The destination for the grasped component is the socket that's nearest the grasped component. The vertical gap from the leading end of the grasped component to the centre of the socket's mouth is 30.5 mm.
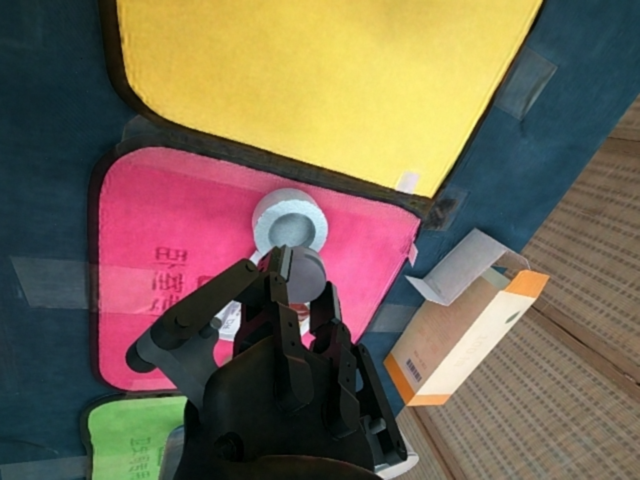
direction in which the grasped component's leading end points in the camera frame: [-0.11, -0.41, 0.91]
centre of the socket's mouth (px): [292, 234]
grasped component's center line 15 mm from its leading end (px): [299, 278]
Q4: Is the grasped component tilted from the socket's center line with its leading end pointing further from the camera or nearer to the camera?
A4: further
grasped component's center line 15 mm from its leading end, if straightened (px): [303, 280]
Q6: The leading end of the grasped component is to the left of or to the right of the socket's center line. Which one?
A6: left
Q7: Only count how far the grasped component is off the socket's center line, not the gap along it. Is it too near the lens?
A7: No
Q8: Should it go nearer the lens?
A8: Yes
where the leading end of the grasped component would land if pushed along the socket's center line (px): [291, 247]
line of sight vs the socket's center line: 31 deg
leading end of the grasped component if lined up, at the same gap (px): [300, 254]
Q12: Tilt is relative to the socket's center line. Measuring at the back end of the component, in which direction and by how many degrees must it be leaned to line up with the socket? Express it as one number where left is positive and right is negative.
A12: -8°
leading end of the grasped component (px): [298, 268]
